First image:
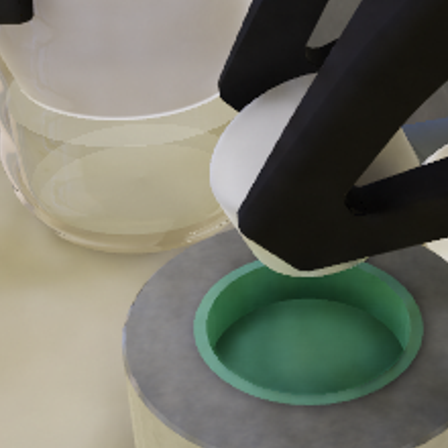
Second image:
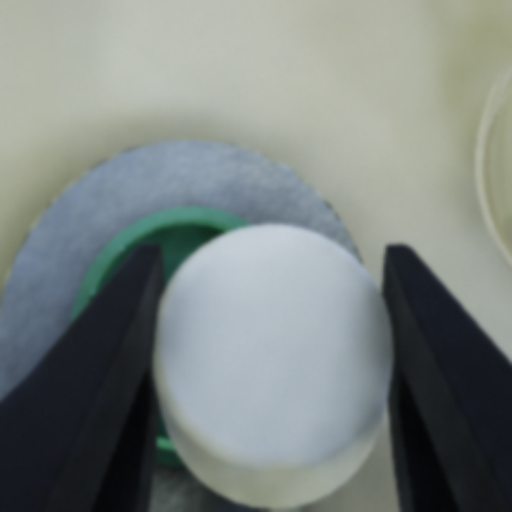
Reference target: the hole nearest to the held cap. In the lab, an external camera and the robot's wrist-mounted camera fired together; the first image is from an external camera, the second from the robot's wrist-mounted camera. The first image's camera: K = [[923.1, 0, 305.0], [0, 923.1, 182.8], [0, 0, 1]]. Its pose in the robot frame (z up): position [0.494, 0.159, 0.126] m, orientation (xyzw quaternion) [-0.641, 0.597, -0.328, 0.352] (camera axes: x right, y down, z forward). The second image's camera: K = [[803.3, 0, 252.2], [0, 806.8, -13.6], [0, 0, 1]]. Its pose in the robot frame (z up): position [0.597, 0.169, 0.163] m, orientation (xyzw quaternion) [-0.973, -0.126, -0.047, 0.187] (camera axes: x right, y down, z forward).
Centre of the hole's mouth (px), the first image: x=308, y=320
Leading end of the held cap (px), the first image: x=331, y=199
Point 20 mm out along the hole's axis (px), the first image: x=308, y=218
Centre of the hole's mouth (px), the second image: x=190, y=329
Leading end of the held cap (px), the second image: x=272, y=378
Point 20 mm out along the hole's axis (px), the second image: x=201, y=335
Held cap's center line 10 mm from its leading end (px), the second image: x=271, y=347
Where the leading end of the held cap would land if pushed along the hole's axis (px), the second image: x=255, y=367
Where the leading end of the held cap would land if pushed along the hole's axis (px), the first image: x=330, y=278
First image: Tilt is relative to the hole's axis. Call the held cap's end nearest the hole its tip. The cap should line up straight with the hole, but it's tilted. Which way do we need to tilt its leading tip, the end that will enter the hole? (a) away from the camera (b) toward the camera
b
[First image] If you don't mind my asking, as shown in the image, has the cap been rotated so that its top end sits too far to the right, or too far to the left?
Its top end sits 23° too far to the left.
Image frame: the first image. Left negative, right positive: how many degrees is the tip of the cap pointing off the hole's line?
23°
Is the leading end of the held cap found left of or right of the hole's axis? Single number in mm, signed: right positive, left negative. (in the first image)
3.6
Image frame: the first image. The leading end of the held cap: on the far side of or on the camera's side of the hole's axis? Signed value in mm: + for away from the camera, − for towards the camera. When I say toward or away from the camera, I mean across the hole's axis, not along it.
10.9
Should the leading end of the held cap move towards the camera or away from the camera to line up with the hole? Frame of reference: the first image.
Towards
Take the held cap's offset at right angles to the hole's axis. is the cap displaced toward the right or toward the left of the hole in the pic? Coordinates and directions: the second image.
toward the right
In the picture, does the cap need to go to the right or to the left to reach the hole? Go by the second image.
It needs to go to the left.
